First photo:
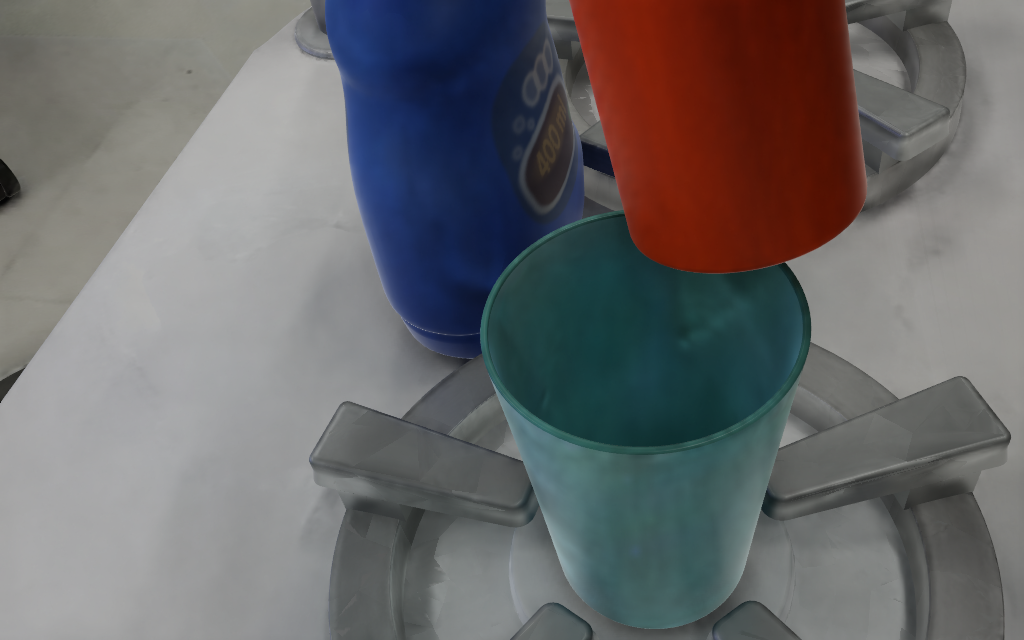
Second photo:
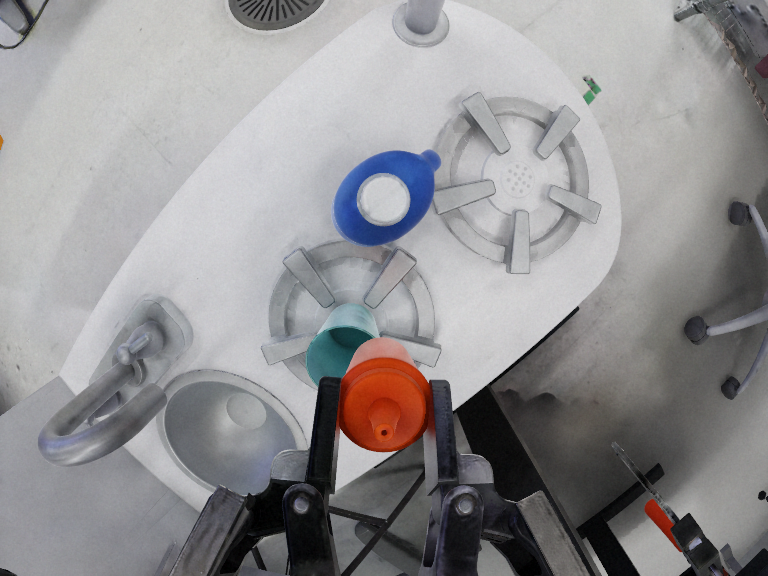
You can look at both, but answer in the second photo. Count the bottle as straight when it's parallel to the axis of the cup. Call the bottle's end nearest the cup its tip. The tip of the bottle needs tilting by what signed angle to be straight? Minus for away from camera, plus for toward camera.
+17°
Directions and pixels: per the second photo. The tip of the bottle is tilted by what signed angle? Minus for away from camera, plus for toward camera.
-17°
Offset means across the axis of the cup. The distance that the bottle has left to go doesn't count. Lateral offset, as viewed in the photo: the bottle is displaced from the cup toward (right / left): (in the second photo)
Right
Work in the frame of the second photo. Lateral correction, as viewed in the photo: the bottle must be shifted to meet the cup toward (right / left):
Left
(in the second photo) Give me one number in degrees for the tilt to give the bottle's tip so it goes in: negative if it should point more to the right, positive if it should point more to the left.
+2°
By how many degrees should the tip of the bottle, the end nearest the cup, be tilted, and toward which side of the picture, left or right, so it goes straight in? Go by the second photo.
2° to the left
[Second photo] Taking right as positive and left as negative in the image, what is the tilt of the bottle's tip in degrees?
2°
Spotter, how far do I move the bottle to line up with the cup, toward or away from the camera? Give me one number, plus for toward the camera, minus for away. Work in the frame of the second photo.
-2.7 mm
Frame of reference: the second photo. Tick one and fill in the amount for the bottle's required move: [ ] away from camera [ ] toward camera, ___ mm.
Away from camera, 2.7 mm
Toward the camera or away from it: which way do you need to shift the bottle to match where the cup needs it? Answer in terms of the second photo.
Away
